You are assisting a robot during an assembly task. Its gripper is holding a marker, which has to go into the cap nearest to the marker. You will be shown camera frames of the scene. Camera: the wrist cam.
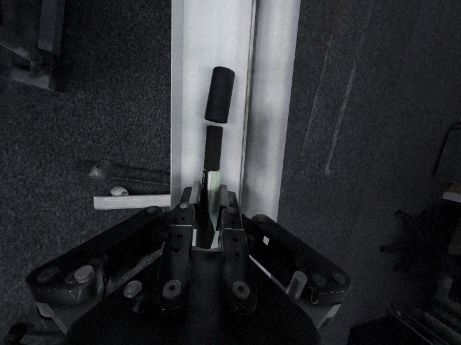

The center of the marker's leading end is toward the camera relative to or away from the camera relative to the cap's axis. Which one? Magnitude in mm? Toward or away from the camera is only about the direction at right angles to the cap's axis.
Unclear from this view: probably between 17.0 mm toward and 7.0 mm away. I'd look again from closer, or from another side.
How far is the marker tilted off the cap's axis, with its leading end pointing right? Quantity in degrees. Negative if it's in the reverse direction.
-5
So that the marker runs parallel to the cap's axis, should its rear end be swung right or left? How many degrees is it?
5° left
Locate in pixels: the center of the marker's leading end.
(215,126)
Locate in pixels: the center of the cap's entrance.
(215,121)
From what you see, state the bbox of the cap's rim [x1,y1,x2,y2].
[206, 118, 224, 123]
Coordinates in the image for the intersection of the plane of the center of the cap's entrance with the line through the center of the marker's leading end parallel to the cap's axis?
(216,121)
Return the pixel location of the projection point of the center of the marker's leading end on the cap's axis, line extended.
(214,126)
